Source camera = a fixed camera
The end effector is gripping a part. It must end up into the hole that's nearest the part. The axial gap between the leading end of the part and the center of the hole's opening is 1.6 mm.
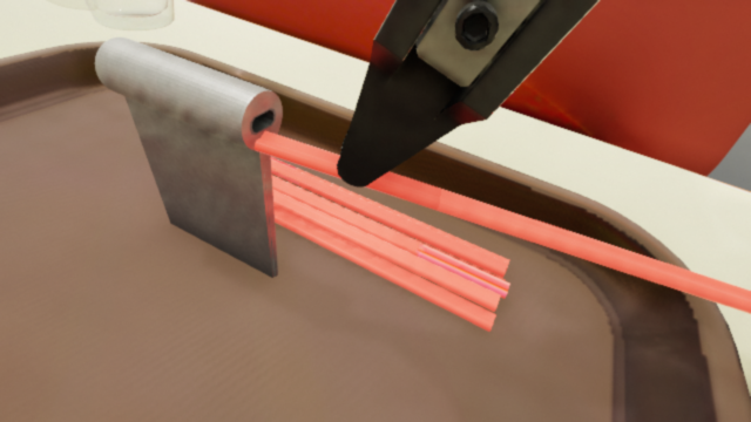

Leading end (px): (260,140)
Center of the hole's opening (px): (263,121)
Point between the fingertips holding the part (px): (345,181)
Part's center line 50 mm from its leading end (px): (468,208)
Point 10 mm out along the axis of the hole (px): (299,135)
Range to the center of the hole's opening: 9.2 cm
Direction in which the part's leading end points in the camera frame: [-0.95, -0.31, 0.00]
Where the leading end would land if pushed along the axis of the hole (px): (255,138)
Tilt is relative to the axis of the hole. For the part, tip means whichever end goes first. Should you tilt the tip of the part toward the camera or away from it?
away
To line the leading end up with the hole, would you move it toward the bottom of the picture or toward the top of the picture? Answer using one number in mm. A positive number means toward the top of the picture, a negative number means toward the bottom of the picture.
4.3
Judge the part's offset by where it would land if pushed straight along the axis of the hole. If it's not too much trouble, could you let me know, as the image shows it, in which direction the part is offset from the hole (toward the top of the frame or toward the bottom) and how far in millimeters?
Toward the bottom of the frame, 4.3 mm
